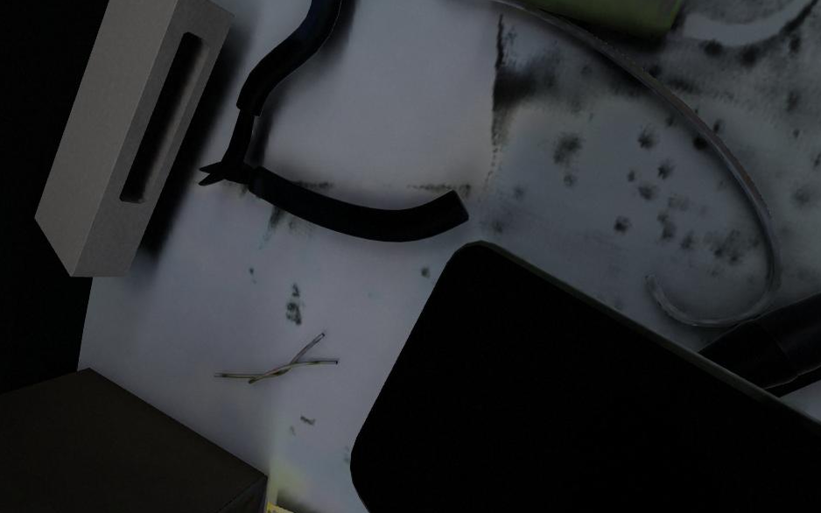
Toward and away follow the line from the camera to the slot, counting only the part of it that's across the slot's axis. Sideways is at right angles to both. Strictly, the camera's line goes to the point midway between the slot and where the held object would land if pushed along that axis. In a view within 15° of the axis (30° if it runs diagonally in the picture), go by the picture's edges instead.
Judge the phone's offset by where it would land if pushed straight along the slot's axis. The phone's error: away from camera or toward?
Away from the camera.

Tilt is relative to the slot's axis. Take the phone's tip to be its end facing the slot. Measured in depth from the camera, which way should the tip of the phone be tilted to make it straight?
Toward the camera

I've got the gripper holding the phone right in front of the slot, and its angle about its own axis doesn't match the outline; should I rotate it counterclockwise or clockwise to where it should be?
Rotate it 3° counterclockwise.

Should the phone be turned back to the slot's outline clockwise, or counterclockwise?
counterclockwise
